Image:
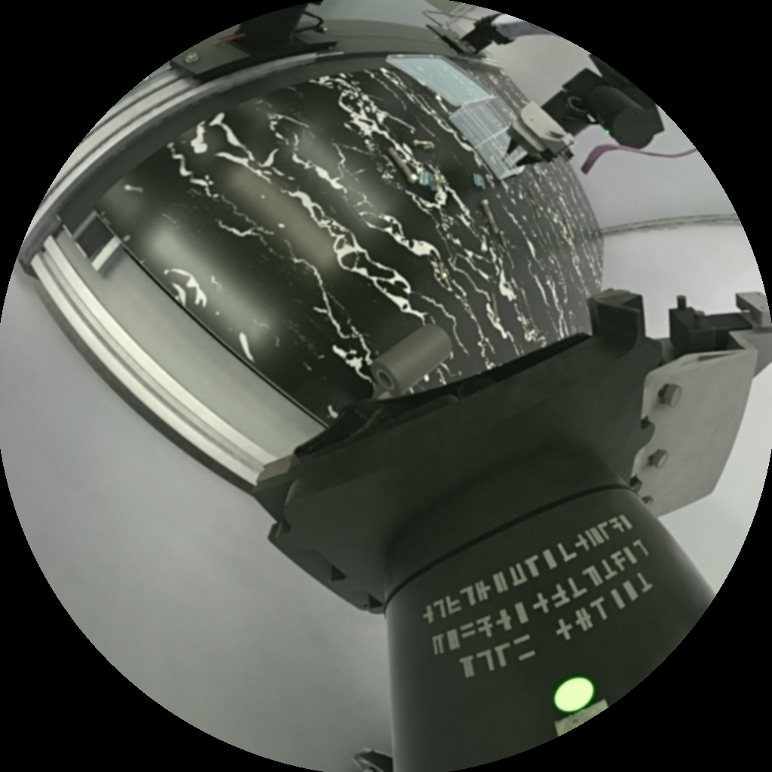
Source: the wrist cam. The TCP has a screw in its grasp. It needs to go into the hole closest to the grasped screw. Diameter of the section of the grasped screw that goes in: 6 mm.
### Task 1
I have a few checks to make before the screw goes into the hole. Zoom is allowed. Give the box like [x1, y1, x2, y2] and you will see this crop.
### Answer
[350, 340, 450, 440]
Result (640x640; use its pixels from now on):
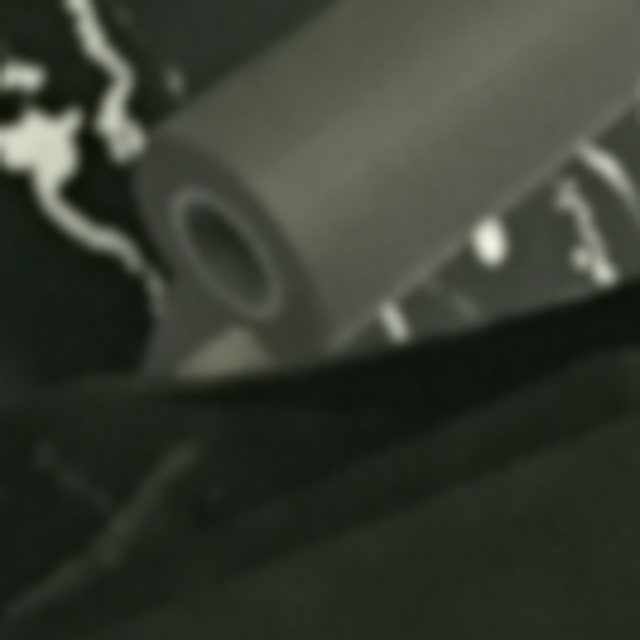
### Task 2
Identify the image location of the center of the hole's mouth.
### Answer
[225, 254]
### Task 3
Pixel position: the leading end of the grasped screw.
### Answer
[254, 350]
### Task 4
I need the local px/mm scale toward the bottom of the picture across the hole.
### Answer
11.1
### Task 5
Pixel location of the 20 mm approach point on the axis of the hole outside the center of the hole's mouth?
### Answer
[55, 383]
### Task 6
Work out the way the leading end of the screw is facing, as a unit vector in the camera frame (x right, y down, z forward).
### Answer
[0.72, -0.57, 0.40]
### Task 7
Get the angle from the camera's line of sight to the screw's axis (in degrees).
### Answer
67.1°
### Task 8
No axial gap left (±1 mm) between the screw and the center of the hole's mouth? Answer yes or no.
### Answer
no
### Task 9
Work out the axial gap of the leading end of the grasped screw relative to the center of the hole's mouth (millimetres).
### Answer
2.8 mm
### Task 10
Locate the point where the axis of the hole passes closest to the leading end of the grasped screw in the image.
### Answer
[202, 272]
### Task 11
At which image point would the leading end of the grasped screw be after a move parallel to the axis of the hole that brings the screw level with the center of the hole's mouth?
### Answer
[277, 332]
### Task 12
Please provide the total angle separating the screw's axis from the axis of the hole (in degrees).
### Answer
0.5°
